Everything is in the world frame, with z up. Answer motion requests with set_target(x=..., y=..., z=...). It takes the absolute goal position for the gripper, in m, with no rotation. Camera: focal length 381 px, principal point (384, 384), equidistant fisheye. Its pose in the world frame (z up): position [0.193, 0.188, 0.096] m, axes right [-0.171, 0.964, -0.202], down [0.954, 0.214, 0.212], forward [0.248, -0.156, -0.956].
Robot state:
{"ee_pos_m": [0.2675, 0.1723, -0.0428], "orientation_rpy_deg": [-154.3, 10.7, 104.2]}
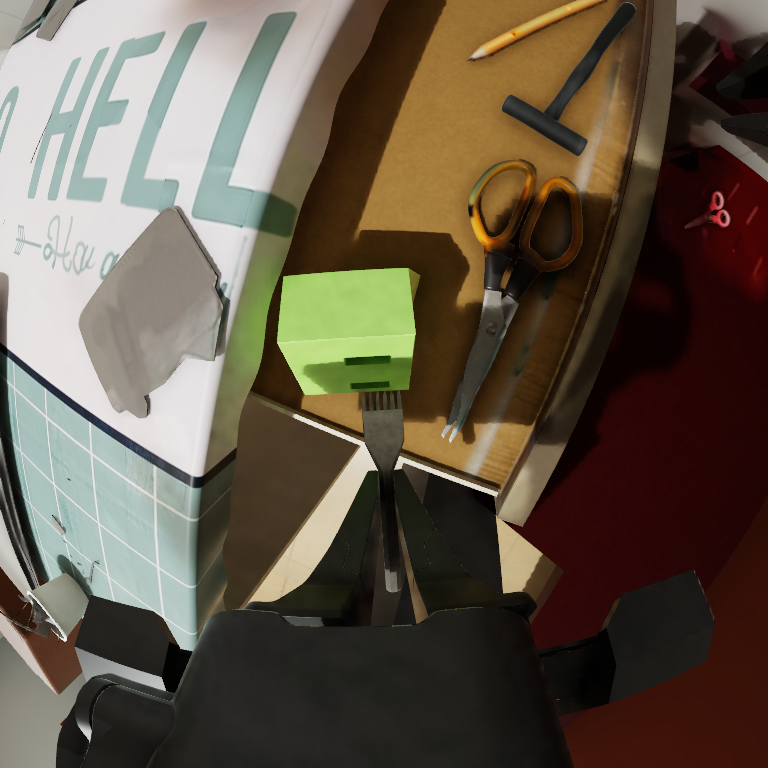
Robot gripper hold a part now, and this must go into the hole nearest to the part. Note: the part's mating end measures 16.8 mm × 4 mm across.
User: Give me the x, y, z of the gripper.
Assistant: [0.2675, 0.1723, -0.0428]
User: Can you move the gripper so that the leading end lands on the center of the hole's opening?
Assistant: set_target(x=0.2577, y=0.1629, z=-0.0503)
